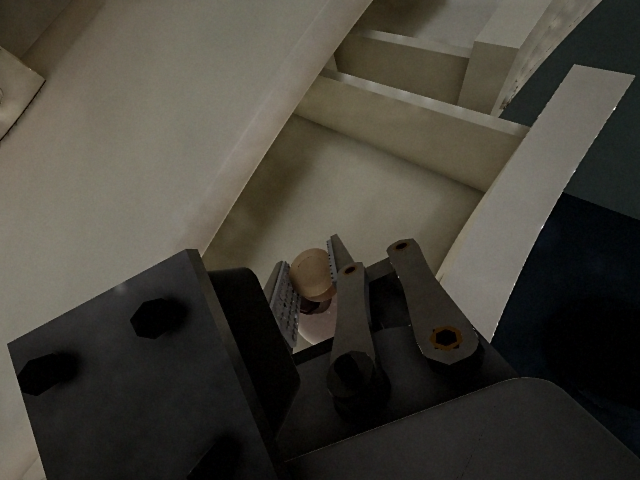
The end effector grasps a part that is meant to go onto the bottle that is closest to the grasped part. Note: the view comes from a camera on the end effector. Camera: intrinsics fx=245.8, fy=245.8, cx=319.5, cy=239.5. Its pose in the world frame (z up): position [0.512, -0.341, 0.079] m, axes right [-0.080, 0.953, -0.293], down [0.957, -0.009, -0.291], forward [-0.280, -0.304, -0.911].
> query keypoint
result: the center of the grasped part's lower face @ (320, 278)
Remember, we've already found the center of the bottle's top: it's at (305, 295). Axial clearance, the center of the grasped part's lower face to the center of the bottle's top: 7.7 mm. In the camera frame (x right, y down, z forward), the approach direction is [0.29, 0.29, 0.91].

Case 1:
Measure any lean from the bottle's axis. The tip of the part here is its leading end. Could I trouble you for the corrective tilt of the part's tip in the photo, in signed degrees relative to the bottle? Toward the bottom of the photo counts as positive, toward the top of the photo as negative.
-7°
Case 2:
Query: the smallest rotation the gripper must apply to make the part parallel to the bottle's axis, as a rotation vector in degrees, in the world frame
[-3, 8, 0]
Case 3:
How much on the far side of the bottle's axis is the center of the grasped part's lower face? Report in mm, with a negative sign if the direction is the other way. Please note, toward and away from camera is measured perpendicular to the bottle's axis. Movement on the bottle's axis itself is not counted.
-8.5
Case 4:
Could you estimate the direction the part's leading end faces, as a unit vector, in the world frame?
[0.13, 0.05, -0.99]
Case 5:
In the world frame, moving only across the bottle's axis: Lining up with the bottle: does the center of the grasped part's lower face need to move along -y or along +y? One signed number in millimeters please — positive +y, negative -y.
-11.8
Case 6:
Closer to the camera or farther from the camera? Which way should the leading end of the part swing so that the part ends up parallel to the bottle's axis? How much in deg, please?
farther, 5 degrees
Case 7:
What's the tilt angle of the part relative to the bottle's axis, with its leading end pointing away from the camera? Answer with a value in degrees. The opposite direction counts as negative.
-5
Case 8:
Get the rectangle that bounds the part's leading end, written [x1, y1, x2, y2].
[298, 256, 342, 302]
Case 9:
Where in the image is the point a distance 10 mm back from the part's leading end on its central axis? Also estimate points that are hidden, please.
(314, 273)
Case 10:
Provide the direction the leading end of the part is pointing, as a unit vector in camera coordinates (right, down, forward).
[0.33, 0.41, 0.85]
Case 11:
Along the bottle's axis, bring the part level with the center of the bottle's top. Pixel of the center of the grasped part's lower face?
(323, 280)
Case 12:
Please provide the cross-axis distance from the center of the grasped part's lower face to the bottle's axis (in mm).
15.7 mm
